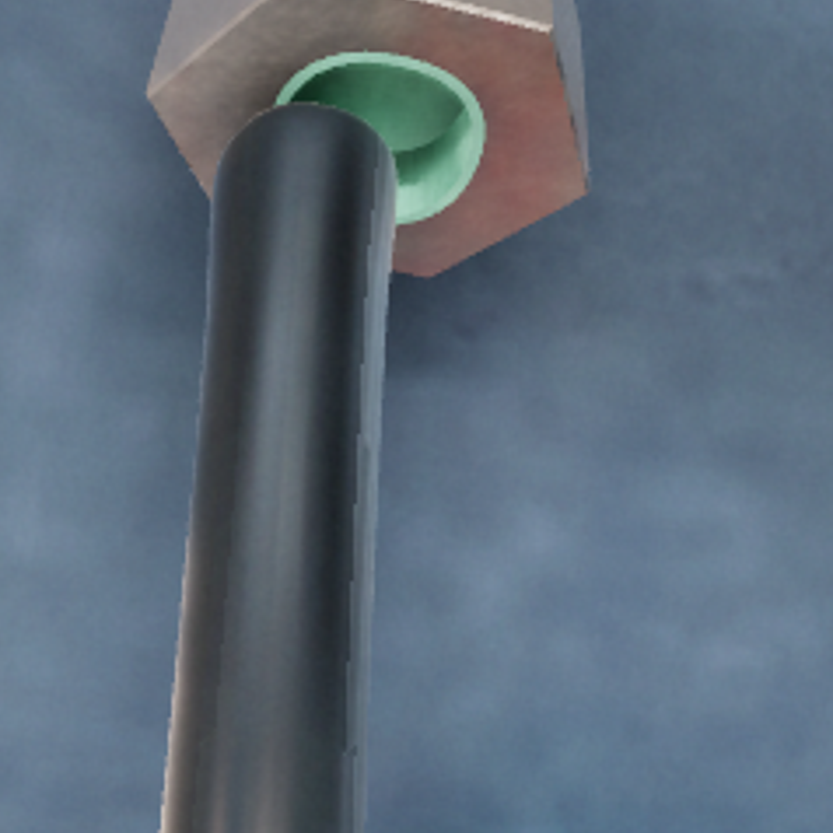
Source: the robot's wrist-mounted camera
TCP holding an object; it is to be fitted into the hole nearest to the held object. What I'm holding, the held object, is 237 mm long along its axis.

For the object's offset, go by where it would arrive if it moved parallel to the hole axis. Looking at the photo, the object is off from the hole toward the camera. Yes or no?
No

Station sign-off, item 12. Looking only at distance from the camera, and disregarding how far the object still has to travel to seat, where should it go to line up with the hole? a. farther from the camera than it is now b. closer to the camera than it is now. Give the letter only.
b

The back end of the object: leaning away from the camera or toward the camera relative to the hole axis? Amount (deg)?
1 deg toward

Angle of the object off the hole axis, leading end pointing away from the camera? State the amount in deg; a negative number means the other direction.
1

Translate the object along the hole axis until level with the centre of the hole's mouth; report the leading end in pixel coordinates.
(308, 145)

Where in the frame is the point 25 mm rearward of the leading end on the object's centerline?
(292, 350)

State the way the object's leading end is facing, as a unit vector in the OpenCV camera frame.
[0.04, -0.82, 0.57]

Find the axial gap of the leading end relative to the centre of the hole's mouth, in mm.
3.1

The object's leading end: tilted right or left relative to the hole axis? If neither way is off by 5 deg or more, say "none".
none

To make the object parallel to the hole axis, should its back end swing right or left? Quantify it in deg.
3 deg left

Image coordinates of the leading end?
(306, 165)

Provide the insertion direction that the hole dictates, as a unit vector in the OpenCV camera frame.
[0.10, -0.82, 0.56]

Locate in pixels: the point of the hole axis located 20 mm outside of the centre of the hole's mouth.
(359, 287)

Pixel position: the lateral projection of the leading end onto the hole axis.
(371, 165)

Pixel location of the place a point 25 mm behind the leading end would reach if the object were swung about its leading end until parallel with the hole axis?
(278, 351)

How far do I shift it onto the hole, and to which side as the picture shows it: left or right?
7.3 mm to the right

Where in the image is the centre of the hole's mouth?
(373, 145)
